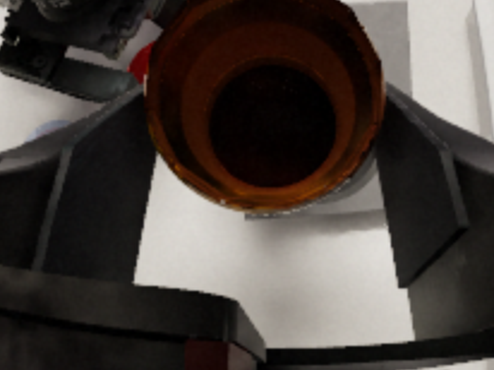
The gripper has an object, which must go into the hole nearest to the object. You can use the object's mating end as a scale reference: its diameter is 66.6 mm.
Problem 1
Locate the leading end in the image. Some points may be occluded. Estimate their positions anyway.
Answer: (272, 128)
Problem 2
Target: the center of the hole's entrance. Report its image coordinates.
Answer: (320, 138)
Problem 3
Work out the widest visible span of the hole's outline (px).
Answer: 120 px
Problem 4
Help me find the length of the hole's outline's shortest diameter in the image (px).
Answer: 116 px
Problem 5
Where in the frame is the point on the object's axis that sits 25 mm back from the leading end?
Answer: (271, 124)
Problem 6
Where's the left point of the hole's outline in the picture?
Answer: (260, 139)
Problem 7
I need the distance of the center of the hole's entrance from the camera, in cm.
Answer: 27.6 cm
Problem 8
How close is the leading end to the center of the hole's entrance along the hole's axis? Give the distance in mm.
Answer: Can't tell exactly when looking along the axis: roughly 0 to 27 mm. A side view would settle it.
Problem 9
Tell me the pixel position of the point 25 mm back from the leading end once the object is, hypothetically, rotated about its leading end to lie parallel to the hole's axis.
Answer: (271, 138)
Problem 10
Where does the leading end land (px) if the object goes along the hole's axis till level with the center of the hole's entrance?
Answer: (273, 121)
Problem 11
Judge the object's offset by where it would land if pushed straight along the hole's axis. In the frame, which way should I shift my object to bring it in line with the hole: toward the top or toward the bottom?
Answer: bottom
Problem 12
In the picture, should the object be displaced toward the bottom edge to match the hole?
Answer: Yes
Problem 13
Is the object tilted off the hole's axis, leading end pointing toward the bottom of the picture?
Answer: Yes
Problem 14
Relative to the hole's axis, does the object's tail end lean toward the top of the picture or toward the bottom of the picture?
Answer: Up
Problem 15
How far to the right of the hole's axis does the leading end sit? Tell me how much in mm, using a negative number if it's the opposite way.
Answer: -27.0
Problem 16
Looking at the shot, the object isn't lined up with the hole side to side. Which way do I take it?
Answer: Right
